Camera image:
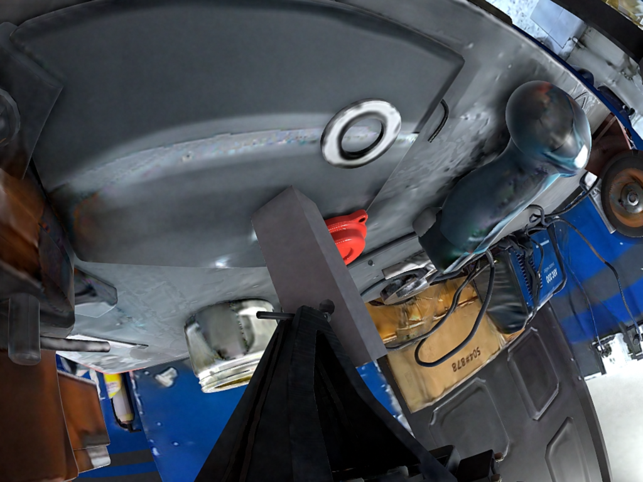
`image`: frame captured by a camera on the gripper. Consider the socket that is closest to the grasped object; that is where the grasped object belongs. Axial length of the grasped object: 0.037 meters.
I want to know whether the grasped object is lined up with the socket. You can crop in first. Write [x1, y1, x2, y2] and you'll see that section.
[270, 260, 370, 360]
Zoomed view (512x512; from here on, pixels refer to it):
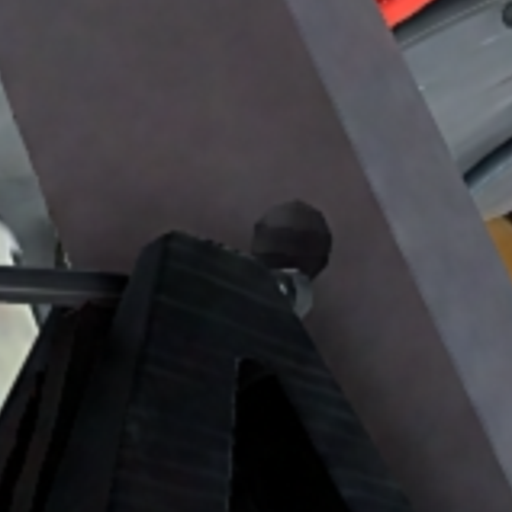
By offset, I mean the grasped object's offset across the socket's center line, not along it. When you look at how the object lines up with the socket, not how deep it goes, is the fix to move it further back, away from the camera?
Yes
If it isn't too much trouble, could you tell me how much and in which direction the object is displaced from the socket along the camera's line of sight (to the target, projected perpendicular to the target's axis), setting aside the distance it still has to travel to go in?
1.8 mm toward the camera
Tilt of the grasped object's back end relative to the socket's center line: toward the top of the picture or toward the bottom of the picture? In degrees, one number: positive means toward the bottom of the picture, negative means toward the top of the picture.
0.8
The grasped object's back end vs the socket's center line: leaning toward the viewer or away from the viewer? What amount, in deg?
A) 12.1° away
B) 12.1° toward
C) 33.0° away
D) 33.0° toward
A
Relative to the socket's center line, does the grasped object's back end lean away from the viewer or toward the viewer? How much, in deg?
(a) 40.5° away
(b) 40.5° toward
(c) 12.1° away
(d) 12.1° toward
c
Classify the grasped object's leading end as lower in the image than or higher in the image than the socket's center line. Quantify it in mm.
lower, 4.2 mm
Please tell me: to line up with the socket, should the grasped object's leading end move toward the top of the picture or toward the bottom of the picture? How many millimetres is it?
up, 4.2 mm
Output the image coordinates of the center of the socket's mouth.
x=290, y=244
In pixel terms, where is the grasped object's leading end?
x=295, y=295
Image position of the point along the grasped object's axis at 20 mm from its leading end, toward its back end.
x=124, y=290
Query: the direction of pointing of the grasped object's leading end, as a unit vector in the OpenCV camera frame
[0.62, 0.22, 0.75]
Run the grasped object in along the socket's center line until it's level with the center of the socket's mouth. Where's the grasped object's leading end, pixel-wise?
x=307, y=295
